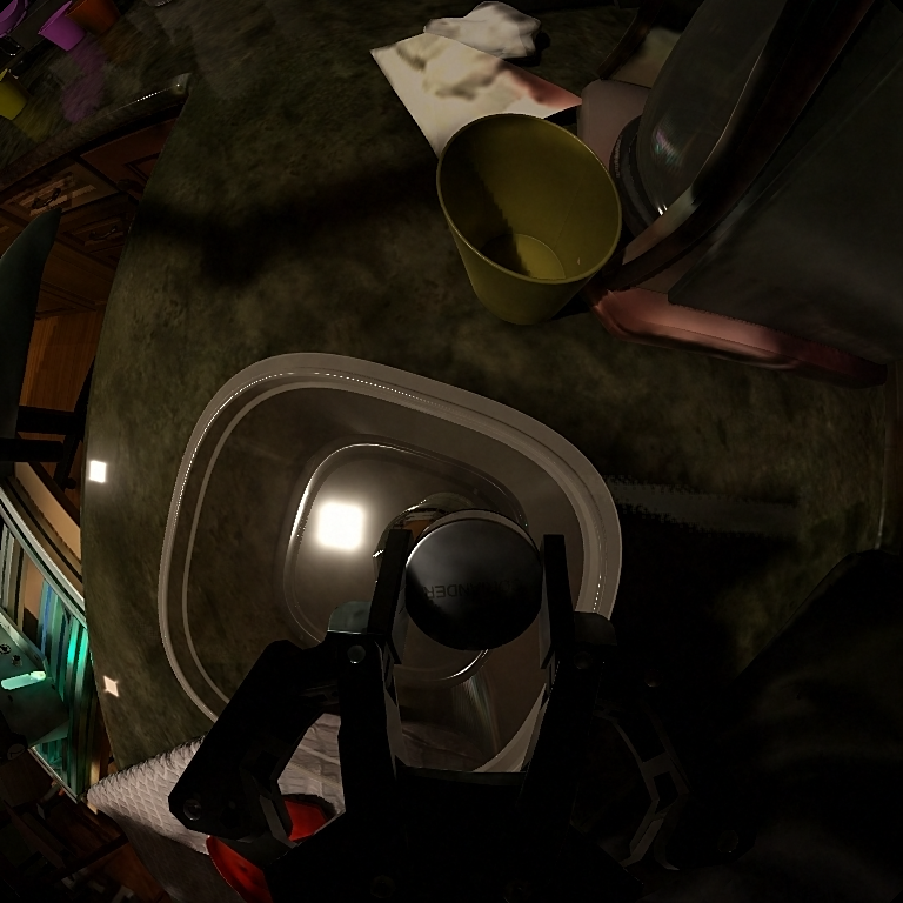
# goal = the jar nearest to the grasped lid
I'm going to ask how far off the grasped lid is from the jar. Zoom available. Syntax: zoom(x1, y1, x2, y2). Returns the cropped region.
zoom(270, 460, 630, 820)
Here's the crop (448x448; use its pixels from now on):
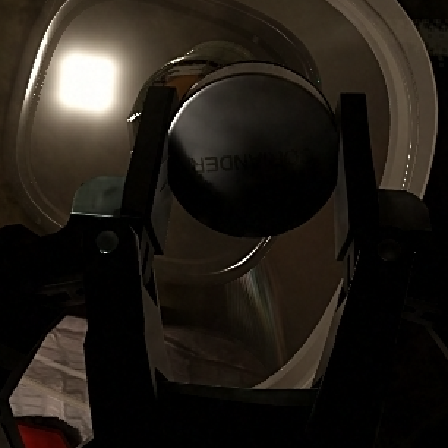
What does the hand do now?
Swing the grasped lid's back end 3° up in the image, pivoting on its leading end. Shift the grasped lid 17.8 mm left. Then push it straight on.
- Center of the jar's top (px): (191, 133)
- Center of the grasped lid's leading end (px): (253, 142)
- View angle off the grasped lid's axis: 18°
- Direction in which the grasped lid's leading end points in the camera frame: [0.09, -0.03, 1.00]
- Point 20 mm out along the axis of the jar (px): (179, 152)
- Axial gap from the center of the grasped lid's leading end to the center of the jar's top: 8.1 mm
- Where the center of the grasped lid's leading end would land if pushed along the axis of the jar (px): (254, 134)
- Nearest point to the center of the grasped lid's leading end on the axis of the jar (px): (186, 140)
